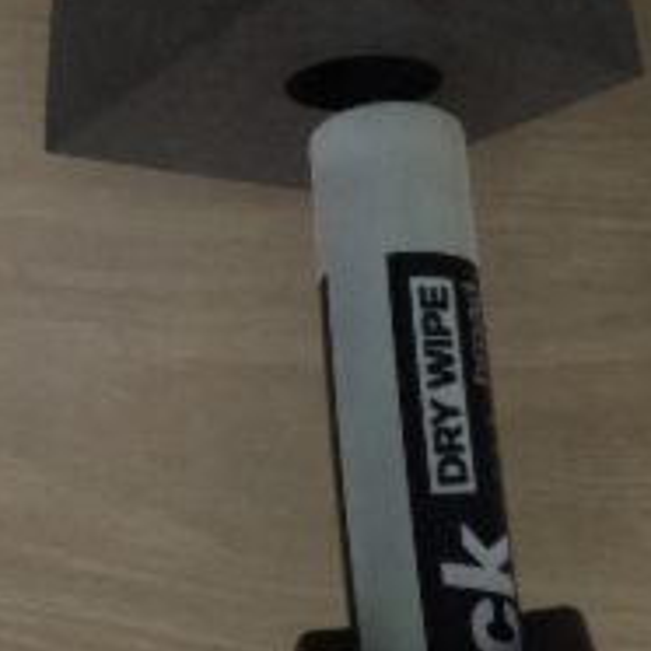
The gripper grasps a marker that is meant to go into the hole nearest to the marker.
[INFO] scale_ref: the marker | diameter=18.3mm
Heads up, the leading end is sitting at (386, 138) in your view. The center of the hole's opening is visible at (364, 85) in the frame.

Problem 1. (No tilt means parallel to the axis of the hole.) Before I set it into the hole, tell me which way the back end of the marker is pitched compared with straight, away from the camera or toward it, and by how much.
Toward the camera by 10.2°

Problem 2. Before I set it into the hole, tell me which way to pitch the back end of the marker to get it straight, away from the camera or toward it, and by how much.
Away from the camera by 10.2°

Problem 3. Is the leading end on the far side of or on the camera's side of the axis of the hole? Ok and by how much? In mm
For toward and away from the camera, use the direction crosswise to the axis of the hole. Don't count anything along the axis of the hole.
0.2 mm to the camera's side

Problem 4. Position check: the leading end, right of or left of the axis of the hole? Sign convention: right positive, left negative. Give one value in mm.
2.2

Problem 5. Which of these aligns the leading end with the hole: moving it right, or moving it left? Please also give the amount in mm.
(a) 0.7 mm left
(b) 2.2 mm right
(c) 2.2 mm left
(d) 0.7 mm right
c

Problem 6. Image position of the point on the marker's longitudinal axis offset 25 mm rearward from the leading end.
(405, 342)

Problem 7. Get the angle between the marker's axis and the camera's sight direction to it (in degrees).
62.5

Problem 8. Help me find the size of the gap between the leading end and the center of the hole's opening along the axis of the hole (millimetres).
6.9

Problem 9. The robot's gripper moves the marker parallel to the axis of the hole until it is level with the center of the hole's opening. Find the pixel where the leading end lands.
(382, 83)

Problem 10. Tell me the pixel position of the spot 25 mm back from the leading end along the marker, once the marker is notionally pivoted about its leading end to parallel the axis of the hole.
(405, 349)
